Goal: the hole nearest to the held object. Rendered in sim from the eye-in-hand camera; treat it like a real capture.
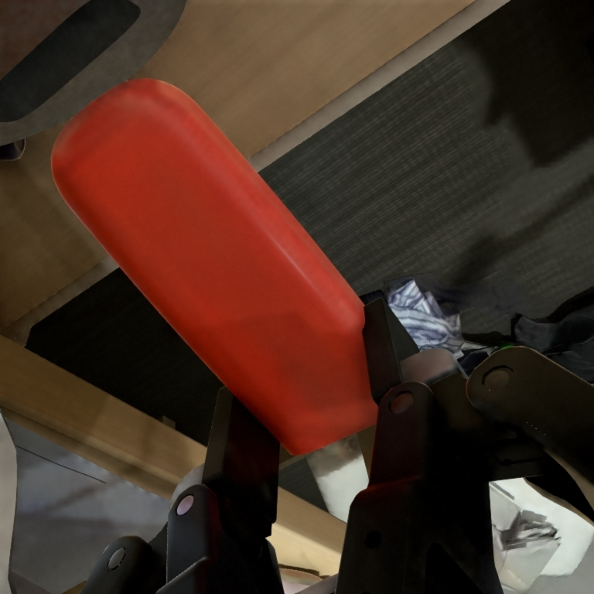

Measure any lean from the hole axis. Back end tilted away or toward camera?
away
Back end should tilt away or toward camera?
toward
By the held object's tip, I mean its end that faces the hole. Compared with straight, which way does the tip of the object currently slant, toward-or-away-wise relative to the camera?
Toward the camera
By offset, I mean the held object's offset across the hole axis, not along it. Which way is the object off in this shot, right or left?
It's off to the right.
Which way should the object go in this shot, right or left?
It should go left.
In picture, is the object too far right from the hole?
Yes
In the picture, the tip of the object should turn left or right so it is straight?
right
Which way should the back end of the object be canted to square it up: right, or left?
It should be canted left.
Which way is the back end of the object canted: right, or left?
It's canted right.
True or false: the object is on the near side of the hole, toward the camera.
False
